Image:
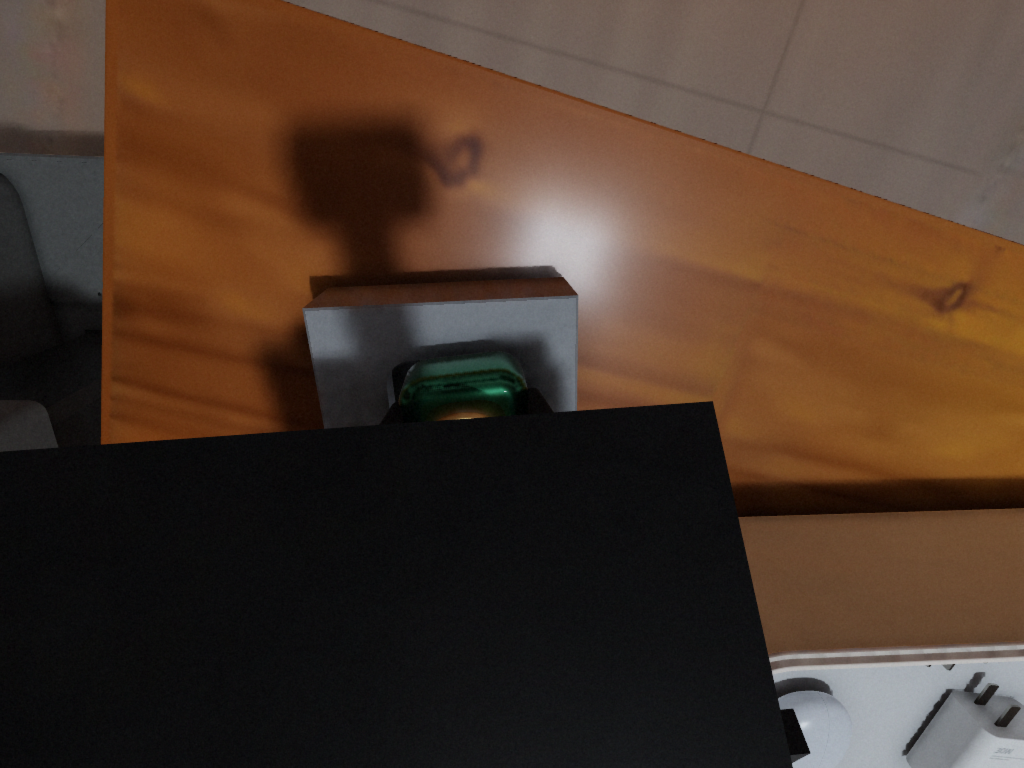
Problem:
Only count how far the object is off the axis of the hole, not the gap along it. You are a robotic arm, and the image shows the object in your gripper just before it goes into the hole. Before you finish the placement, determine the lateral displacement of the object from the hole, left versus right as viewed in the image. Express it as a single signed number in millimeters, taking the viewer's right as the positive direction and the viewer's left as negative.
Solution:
+7 mm
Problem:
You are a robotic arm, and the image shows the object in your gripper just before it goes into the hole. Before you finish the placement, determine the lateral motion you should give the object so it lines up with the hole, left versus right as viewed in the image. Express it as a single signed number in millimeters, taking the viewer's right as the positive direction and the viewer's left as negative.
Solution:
-7 mm
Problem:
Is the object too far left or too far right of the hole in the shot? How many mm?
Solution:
Right, 7 mm
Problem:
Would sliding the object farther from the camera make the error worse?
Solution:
No
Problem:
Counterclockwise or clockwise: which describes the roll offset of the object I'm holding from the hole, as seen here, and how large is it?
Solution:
Counterclockwise, 3.6°.
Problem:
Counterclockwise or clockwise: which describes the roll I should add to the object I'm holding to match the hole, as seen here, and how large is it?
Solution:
Clockwise, 3.6°.
